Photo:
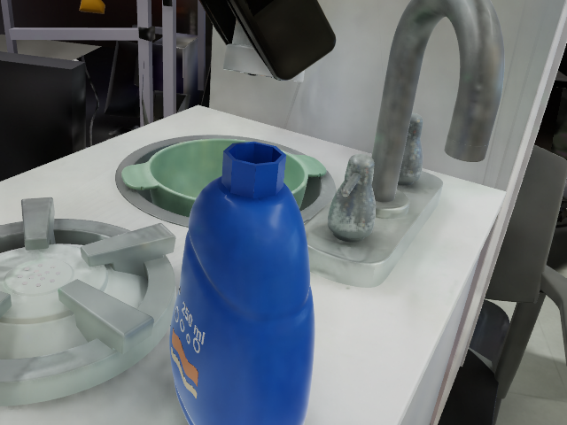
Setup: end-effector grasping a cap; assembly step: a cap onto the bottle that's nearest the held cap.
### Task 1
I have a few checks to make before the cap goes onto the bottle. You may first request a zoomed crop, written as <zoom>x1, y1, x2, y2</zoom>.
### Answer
<zoom>170, 10, 360, 200</zoom>
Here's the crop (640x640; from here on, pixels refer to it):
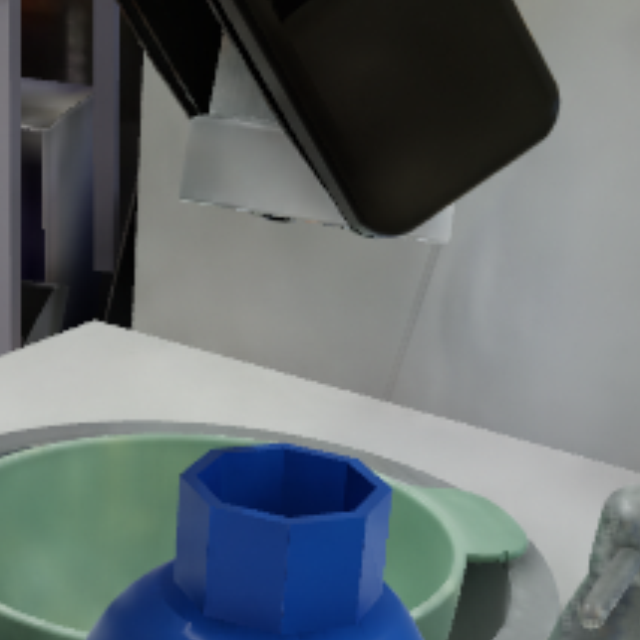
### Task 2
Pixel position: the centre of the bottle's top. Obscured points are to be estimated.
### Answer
[286, 481]
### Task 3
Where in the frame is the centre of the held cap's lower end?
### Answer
[313, 224]
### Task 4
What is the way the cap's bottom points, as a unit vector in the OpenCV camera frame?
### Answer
[-0.15, 0.97, 0.21]
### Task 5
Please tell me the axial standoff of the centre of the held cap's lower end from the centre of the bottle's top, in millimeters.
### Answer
22.9 mm
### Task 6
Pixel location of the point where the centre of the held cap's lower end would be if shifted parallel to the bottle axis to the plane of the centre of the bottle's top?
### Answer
[295, 455]
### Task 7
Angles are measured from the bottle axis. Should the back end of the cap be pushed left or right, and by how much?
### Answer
Left, 4°
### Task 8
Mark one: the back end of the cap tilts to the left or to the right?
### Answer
right
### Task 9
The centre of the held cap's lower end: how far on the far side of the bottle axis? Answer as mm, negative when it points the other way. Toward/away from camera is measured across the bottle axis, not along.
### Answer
6.8
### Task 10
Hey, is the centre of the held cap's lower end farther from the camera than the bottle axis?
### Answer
yes
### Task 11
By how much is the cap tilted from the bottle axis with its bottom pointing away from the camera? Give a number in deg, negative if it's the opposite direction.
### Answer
-16
